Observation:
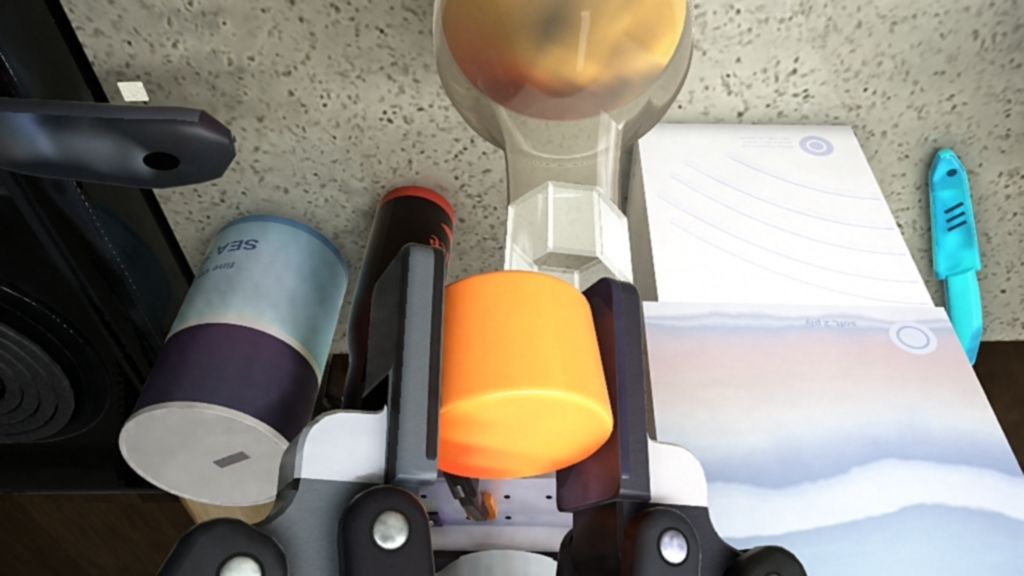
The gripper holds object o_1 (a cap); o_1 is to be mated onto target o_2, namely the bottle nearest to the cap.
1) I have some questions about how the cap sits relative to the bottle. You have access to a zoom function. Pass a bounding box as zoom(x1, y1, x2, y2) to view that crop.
zoom(330, 120, 710, 500)
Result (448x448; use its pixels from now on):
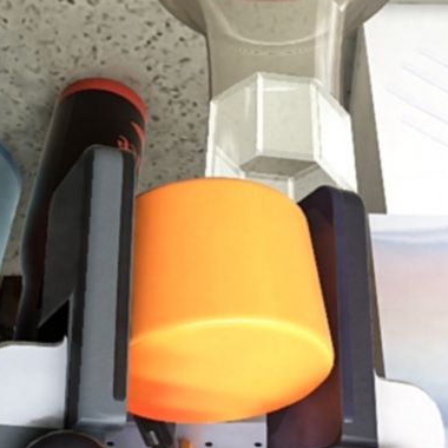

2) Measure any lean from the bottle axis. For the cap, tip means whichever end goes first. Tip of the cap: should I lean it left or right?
Right.

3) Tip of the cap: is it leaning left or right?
Left.
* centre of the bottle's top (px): (276, 207)
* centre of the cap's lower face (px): (203, 236)
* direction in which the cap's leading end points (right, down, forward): [-0.09, -0.81, 0.58]
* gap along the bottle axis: 11 mm

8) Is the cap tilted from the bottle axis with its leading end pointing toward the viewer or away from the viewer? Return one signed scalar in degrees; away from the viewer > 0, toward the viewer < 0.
-10

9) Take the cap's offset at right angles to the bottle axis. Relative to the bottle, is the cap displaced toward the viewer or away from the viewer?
Toward the viewer

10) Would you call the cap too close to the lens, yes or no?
Yes
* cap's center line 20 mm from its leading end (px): (215, 360)
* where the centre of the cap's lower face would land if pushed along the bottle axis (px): (206, 182)
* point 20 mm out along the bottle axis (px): (277, 306)
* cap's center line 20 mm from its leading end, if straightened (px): (195, 347)
